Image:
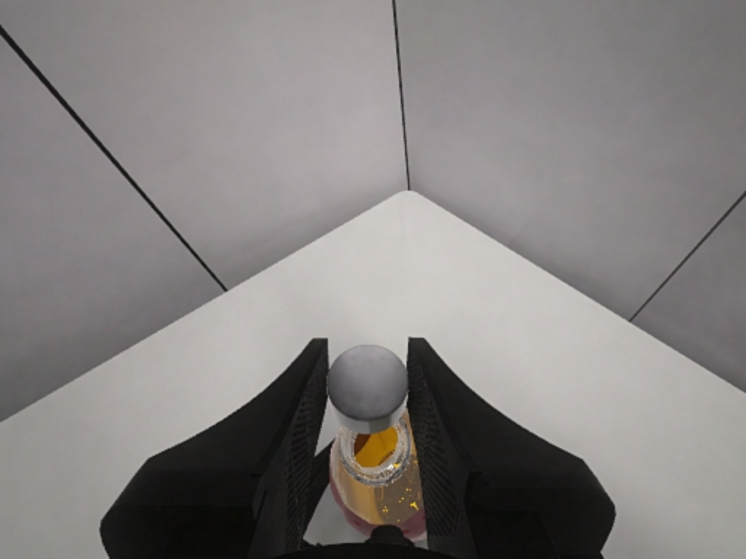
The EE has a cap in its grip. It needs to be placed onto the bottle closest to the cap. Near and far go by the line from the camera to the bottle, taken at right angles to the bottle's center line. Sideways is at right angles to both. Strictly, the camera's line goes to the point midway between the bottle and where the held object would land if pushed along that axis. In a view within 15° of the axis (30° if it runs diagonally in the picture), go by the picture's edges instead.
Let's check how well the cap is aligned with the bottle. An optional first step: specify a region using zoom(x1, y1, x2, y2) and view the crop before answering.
zoom(250, 290, 480, 520)
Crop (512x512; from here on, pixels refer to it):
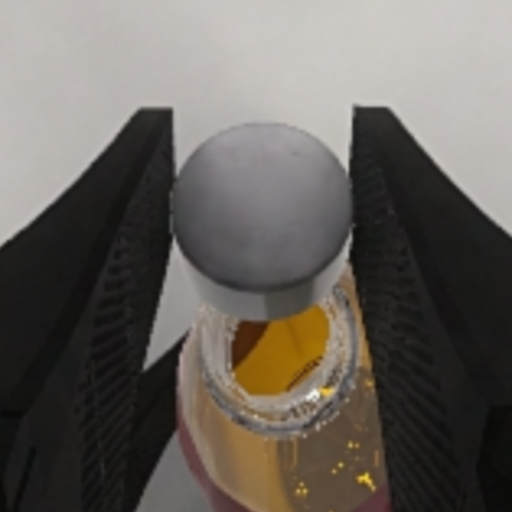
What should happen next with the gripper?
Swing the cap's tail end 11° to the left, pivoting on its lower end. Move the cap 6.8 mm to the left and 10.3 mm toward the viewer. Then guide it straight on.
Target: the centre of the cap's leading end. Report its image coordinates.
(263, 232)
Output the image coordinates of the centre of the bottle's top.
(266, 319)
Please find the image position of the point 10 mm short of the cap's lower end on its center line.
(262, 203)
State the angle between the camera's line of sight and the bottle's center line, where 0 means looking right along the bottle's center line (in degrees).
16°
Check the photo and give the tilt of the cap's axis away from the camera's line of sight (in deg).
26°
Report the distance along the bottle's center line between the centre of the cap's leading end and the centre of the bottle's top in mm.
7.6 mm
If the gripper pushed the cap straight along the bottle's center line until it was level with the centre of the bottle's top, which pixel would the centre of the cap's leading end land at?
(270, 246)
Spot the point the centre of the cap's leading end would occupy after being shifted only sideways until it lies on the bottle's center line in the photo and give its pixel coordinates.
(258, 308)
